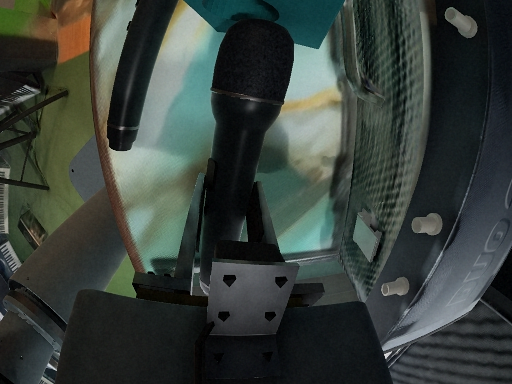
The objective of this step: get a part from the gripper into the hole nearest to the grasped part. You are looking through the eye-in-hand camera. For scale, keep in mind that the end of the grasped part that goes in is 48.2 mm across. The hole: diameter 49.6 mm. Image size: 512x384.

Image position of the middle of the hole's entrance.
[240, 10]
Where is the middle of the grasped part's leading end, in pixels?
[264, 22]
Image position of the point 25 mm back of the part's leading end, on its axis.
[256, 57]
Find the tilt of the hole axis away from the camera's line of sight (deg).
67.7°
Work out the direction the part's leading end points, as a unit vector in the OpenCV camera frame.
[0.21, -0.86, -0.47]
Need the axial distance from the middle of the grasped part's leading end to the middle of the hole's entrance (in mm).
5.6 mm
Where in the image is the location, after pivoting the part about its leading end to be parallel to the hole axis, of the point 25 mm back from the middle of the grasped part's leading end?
[256, 56]
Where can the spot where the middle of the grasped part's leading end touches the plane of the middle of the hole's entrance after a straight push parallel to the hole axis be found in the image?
[266, 15]
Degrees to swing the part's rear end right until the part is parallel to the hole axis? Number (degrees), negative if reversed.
-0.3
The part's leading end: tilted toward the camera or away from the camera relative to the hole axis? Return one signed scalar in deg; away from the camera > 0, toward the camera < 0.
-5.2
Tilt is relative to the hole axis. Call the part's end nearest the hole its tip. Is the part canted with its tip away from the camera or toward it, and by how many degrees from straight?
Tip toward the camera, 5.2°
